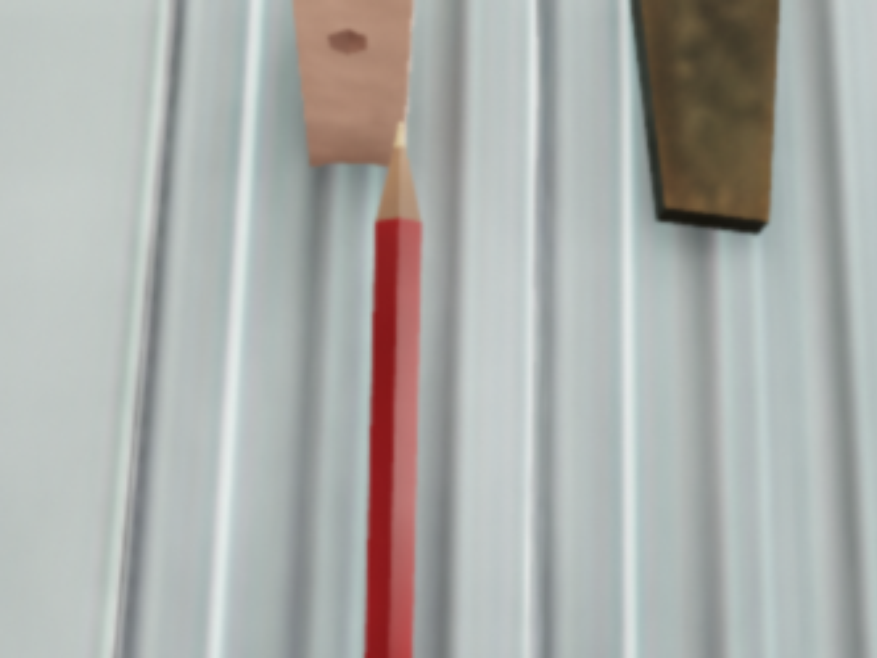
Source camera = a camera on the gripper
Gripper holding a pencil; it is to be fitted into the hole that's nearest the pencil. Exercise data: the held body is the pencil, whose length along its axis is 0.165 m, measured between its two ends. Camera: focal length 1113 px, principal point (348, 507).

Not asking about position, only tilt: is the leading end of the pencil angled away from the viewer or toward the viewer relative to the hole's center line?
toward
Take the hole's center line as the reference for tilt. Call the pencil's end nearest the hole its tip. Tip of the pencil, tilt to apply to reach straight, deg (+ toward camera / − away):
-9°
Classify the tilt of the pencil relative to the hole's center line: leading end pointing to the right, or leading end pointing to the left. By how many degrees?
1° left
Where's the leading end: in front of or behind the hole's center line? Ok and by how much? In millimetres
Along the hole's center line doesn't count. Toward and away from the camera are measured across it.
0.5 mm in front
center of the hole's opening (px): (347, 42)
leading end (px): (400, 122)
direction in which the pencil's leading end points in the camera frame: [0.02, -1.00, 0.03]
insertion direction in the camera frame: [0.05, -0.98, 0.19]
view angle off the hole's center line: 57°
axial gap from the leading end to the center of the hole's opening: 13.6 mm
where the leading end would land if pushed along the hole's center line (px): (403, 42)
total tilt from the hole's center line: 9°
